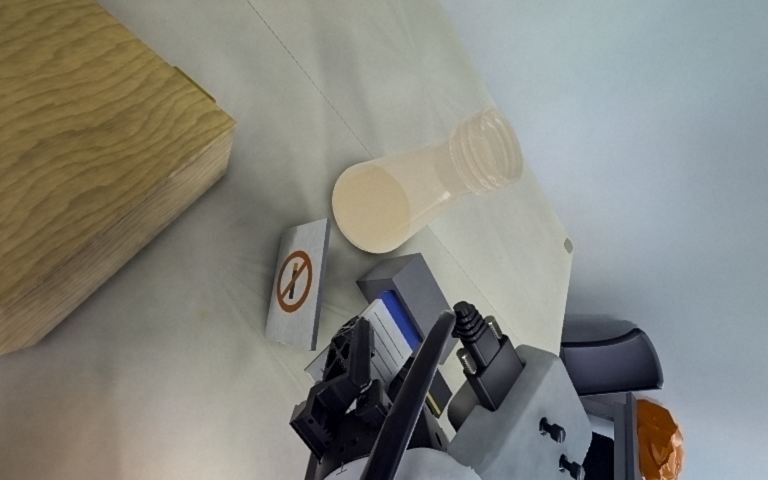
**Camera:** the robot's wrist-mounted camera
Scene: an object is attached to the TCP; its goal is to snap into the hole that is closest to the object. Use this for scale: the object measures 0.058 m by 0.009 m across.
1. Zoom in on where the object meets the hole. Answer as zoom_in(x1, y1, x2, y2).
zoom_in(340, 250, 460, 370)
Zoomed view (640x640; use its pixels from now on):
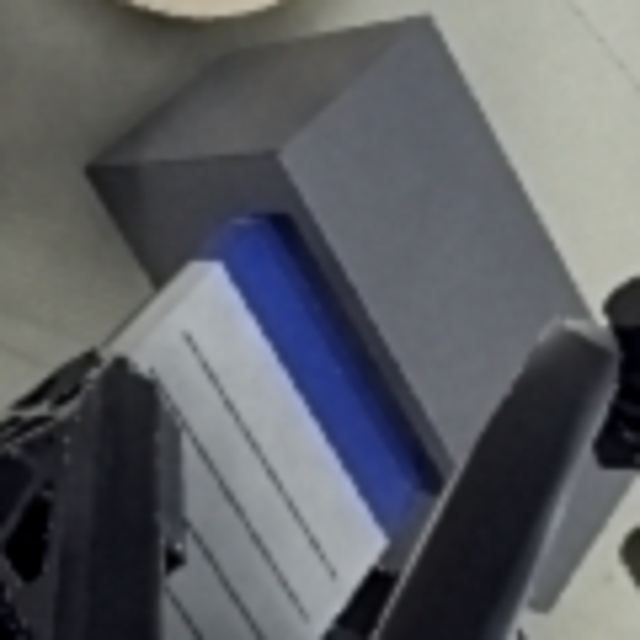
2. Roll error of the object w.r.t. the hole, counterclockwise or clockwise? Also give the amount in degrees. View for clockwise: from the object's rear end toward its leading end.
1° clockwise
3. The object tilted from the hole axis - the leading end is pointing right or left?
left
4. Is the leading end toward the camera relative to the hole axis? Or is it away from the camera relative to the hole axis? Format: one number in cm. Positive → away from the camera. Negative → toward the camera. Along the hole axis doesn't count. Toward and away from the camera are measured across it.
-0.2
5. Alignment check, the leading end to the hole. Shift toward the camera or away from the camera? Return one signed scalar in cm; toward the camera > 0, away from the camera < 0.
-0.2
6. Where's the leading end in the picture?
[333, 349]
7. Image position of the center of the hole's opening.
[352, 356]
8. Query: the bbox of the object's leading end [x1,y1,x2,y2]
[239, 214, 424, 481]
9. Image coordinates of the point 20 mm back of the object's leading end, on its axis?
[261, 434]
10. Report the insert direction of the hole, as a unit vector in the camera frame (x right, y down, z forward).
[0.64, -0.48, 0.59]
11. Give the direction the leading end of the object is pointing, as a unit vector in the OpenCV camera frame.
[0.62, -0.49, 0.61]
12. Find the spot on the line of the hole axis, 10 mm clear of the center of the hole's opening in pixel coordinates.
[316, 396]
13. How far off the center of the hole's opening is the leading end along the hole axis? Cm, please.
0.3 cm
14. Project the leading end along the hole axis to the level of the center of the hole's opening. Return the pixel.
[343, 338]
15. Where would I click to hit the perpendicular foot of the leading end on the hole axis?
[342, 367]
